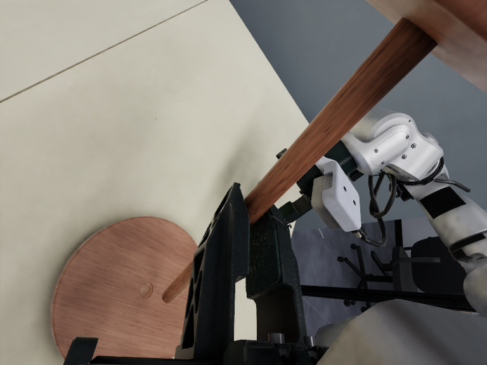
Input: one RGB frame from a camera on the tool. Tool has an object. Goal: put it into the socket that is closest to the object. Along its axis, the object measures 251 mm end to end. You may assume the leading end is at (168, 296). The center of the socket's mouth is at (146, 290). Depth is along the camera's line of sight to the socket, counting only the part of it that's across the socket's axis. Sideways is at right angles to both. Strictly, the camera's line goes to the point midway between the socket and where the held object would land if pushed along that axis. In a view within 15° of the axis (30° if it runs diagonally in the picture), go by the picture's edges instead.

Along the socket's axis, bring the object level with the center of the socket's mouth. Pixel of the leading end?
(152, 293)
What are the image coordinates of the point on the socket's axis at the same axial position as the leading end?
(162, 292)
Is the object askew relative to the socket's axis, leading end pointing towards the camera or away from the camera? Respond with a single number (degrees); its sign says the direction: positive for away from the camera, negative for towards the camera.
17.4
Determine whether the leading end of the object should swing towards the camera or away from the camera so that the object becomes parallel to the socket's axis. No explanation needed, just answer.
Towards
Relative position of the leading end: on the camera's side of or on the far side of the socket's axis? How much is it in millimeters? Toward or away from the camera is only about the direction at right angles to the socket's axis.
Far side, 7 mm
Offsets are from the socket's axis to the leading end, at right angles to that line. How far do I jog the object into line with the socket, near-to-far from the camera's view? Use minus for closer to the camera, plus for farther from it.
-7 mm
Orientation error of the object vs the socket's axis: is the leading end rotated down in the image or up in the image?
Down
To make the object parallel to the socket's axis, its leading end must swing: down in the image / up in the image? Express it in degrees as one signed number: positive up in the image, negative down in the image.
17.9
